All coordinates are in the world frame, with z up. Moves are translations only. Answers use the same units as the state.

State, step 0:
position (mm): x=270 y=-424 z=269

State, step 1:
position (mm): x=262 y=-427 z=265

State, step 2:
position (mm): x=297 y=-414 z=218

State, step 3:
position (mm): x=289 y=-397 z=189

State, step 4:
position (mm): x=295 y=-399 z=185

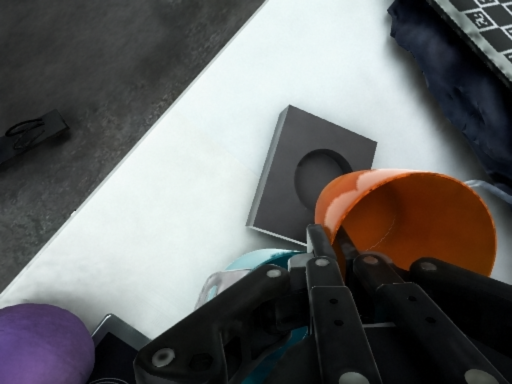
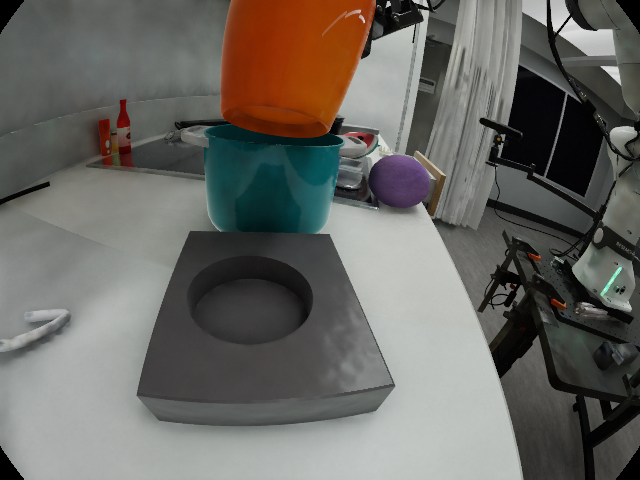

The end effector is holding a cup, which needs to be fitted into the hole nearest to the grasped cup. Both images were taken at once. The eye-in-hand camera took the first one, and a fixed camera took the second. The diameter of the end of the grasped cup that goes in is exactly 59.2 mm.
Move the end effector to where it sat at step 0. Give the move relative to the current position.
x=-25 y=-25 z=84

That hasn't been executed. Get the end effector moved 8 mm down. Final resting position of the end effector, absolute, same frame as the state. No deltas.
x=295 y=-399 z=177
